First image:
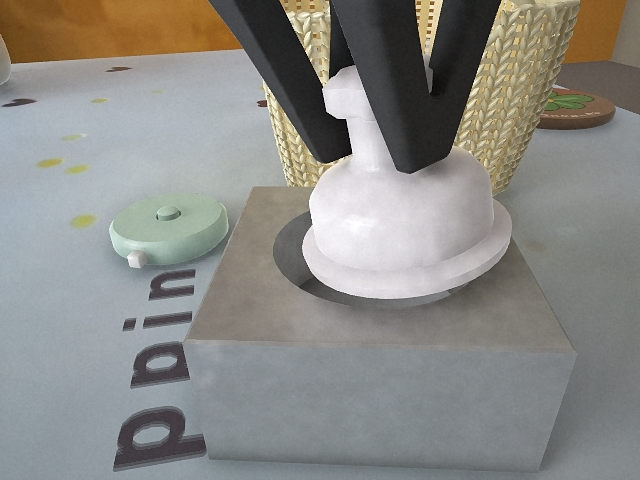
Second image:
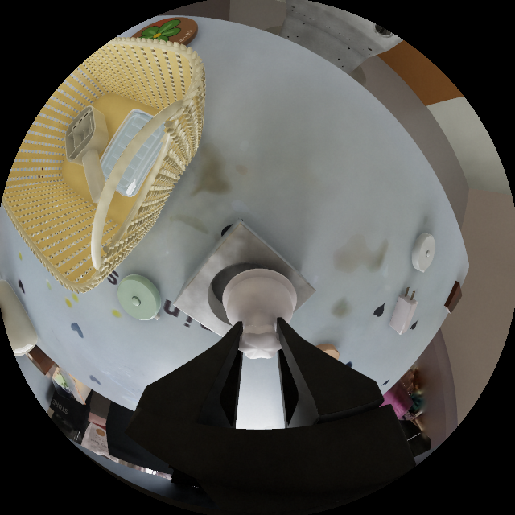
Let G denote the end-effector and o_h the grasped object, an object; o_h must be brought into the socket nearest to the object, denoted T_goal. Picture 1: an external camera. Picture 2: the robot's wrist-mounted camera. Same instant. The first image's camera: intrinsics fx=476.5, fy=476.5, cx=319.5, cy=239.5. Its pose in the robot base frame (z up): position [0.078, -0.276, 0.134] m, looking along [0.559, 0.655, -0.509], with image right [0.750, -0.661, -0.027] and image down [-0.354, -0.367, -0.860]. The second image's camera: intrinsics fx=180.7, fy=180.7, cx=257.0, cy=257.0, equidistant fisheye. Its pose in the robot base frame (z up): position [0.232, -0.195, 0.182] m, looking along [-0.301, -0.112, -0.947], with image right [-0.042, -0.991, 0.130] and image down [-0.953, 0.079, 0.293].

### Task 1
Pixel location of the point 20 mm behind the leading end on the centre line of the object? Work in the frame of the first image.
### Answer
[393, 166]
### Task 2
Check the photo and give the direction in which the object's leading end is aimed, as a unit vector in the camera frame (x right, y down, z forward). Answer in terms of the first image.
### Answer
[0.21, 0.86, 0.47]
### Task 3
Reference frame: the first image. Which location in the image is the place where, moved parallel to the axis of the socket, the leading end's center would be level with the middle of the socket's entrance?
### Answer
[402, 256]
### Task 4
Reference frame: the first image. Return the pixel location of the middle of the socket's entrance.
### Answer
[374, 243]
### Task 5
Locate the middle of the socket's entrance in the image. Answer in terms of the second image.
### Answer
[246, 298]
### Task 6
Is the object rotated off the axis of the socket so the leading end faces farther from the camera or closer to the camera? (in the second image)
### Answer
closer
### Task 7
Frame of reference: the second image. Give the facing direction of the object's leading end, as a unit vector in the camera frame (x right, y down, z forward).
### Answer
[0.01, -0.41, 0.91]
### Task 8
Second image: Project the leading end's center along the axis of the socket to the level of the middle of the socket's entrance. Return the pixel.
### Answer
[258, 296]
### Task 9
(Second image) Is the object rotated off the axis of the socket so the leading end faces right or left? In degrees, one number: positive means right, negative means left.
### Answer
9.0
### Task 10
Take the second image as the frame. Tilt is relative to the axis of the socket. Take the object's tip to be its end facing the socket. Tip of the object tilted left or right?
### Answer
Right
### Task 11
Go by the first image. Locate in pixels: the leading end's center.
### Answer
[403, 237]
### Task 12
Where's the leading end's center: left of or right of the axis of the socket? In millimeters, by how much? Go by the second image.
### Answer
right, 9.4 mm
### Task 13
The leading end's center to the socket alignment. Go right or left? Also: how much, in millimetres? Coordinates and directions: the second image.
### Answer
left, 9.4 mm
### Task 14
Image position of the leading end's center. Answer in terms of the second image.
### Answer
[259, 300]
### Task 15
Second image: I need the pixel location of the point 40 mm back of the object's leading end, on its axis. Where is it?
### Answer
[259, 343]
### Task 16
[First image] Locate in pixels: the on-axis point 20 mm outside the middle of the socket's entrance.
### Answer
[377, 177]
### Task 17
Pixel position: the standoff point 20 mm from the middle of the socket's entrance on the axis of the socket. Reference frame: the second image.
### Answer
[248, 313]
